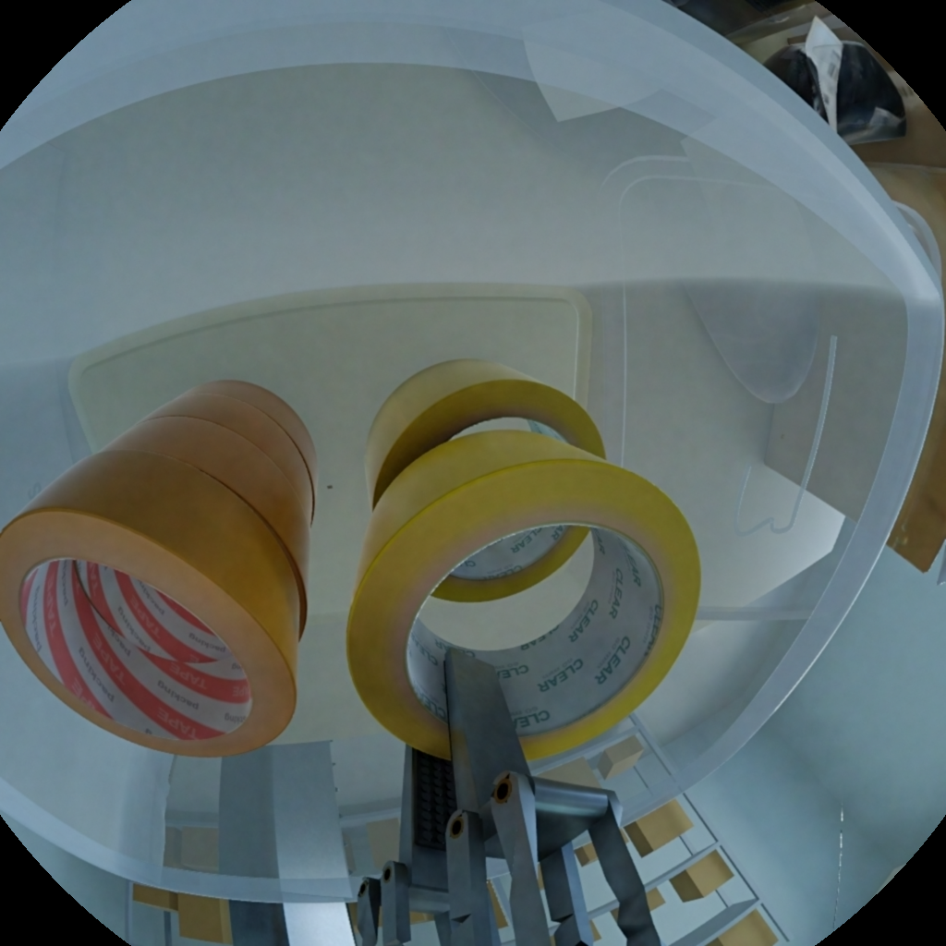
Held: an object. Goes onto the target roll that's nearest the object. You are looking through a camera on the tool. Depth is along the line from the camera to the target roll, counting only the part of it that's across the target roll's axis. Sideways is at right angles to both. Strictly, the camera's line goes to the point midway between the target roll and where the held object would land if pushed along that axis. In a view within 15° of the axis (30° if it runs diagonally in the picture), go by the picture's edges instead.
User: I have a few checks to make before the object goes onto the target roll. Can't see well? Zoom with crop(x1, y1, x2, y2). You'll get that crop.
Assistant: crop(210, 280, 670, 740)
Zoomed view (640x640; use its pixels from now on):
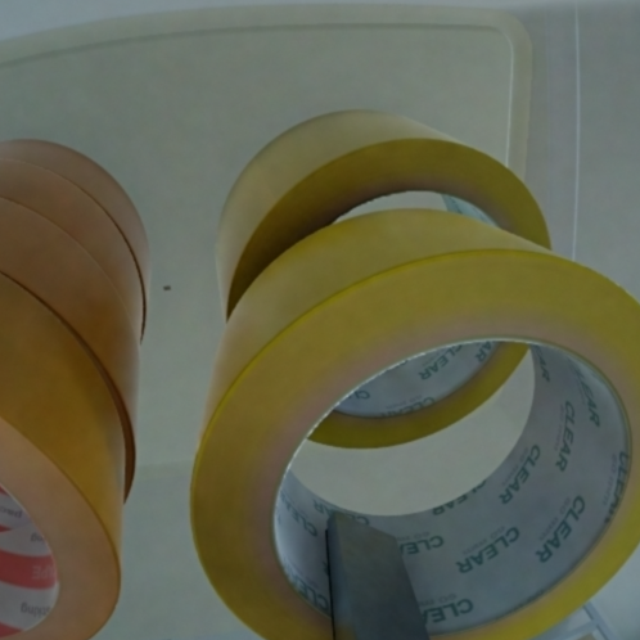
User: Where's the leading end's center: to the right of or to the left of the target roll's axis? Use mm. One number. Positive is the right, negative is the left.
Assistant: -15.1
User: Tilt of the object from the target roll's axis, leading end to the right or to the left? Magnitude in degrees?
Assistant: right, 1°
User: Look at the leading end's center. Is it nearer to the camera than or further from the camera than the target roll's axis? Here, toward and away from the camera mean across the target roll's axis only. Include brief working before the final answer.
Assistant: Leading end at (404, 398), target roll at (405, 314)
Gap along the axis ≈ 20.4 mm
Pushed straight on, it lands at (383, 363)
Its miss has a component of 27.9 px further from the camera
Scale that way ≈ 2.35 px/mm
Offset = 27.9 / 2.35 = 11.9 mm
Answer: further
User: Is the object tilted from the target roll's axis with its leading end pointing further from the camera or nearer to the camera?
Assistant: further
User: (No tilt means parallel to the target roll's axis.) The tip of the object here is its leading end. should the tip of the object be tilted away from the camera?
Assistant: no
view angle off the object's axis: 30°
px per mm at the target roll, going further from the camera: 2.4
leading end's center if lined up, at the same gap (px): (429, 346)
